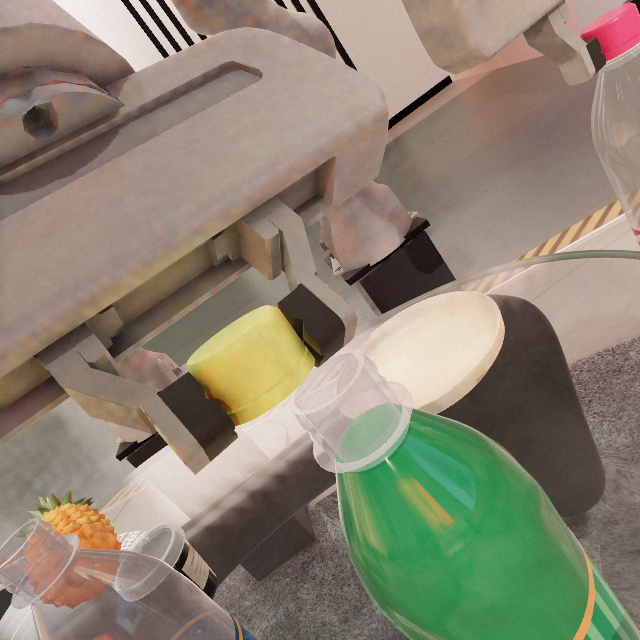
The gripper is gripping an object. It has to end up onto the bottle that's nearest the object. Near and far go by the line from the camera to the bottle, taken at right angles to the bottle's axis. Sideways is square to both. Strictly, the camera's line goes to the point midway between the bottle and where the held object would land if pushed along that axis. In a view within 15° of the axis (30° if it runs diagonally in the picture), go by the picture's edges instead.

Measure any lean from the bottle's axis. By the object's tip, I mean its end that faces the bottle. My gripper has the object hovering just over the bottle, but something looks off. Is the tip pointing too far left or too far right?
Too far left.
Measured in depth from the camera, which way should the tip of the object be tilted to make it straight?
Away from the camera
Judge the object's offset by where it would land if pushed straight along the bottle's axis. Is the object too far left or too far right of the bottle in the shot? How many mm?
Left, 13.6 mm
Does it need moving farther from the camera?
No.
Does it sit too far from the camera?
Yes.
